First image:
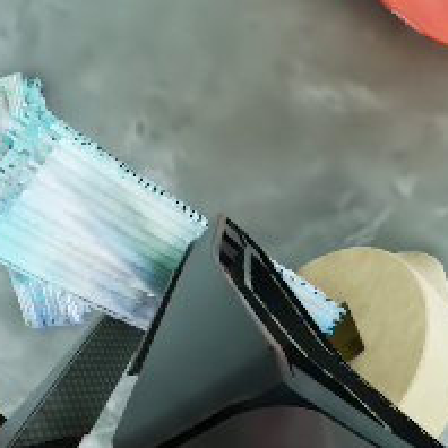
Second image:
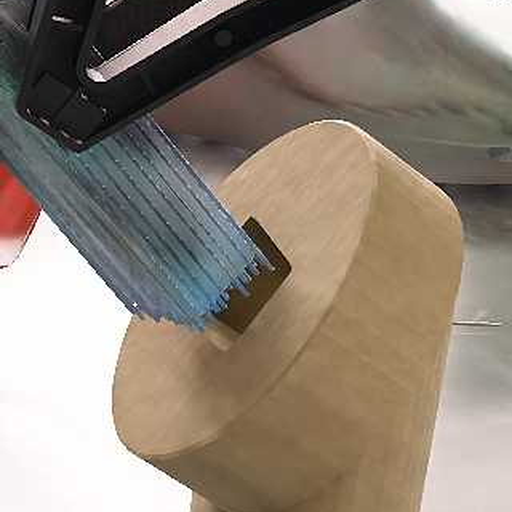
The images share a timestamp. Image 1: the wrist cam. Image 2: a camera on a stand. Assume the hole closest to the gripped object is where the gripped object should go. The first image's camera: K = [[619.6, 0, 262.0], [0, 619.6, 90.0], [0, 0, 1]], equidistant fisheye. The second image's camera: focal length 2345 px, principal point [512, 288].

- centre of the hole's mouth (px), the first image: [315, 352]
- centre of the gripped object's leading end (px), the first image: [303, 335]
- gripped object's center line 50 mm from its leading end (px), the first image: [181, 273]
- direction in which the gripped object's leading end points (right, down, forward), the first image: [0.57, 0.54, 0.62]
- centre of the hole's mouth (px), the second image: [237, 283]
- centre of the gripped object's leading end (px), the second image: [206, 295]
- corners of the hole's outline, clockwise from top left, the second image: [251, 213], [294, 268], [222, 358], [183, 298]
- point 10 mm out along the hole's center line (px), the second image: [193, 253]
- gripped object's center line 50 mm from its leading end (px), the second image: [27, 80]
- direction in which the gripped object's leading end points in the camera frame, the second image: [0.51, 0.69, 0.51]
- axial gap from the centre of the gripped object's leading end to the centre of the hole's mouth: 3.4 mm
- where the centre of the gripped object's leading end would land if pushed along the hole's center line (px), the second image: [220, 305]
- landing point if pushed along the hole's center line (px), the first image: [311, 340]

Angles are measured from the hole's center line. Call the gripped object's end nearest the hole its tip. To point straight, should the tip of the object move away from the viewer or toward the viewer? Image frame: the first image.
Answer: toward

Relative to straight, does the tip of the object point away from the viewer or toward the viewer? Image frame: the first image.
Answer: away

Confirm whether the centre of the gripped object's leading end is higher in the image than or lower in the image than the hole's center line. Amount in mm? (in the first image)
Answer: higher, 1.9 mm

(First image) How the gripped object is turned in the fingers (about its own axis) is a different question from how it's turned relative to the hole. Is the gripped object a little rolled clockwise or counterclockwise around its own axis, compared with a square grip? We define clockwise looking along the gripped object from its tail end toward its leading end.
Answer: counterclockwise

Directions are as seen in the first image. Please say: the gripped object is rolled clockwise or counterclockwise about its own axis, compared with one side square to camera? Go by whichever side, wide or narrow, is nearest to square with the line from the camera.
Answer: clockwise

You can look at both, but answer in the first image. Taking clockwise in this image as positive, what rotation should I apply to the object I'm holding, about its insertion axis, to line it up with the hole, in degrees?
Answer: +21°

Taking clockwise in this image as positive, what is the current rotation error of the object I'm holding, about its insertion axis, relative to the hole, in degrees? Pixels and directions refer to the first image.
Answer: -21°

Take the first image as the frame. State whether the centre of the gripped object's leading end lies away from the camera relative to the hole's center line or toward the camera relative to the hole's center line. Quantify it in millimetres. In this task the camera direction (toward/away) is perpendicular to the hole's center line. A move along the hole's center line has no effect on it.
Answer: away, 4.3 mm
